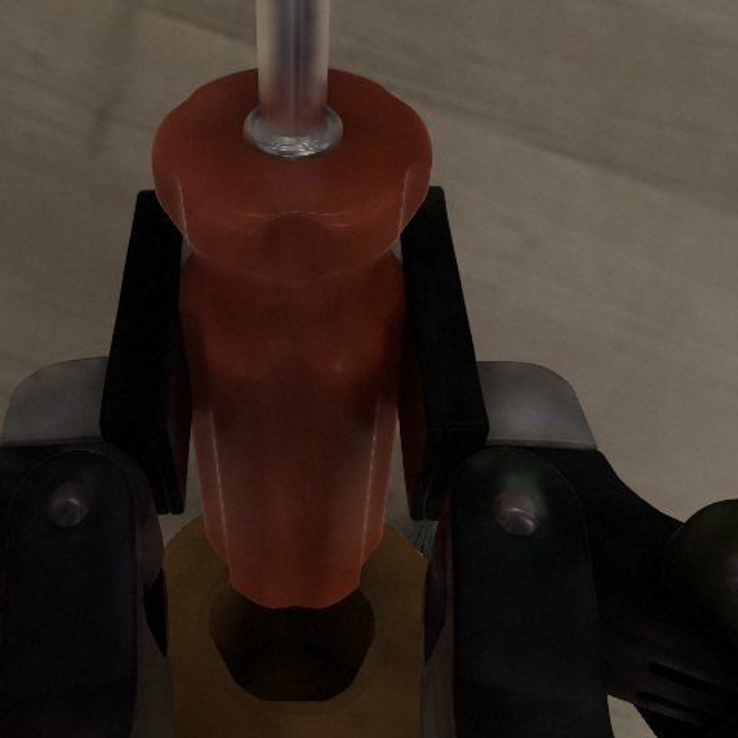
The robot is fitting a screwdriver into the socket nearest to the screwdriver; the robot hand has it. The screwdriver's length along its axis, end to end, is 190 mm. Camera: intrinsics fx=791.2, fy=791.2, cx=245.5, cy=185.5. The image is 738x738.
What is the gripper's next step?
Swing the screwdriver's back end 12° away from the camera, pivoting on its leading end. Then push it straight in.
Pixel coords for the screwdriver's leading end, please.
(293, 532)
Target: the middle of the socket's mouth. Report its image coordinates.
(291, 619)
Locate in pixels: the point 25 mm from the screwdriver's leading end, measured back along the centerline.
(293, 450)
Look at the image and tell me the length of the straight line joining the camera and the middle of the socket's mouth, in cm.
16.8 cm
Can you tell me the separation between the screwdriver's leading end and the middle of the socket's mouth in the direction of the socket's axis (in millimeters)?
23.6
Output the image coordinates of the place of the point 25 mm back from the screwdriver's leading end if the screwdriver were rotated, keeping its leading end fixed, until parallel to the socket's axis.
(295, 424)
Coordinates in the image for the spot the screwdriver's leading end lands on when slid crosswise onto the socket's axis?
(293, 533)
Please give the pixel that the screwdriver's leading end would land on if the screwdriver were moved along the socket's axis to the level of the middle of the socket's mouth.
(292, 618)
